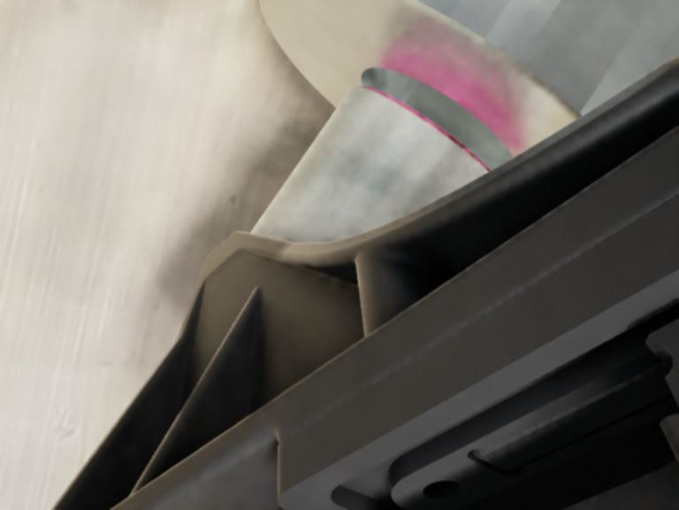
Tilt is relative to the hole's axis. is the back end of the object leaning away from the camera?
yes
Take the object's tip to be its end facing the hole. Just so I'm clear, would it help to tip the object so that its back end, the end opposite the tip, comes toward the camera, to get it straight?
Yes
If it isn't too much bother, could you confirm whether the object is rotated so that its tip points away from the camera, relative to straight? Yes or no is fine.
No
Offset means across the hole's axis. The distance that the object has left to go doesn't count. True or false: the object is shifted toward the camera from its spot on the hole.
True
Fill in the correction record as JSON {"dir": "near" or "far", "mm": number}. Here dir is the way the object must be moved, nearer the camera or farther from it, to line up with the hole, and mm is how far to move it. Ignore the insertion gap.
{"dir": "far", "mm": 3.7}
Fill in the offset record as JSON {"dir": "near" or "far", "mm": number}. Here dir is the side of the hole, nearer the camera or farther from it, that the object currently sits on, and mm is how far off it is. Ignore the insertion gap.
{"dir": "near", "mm": 3.7}
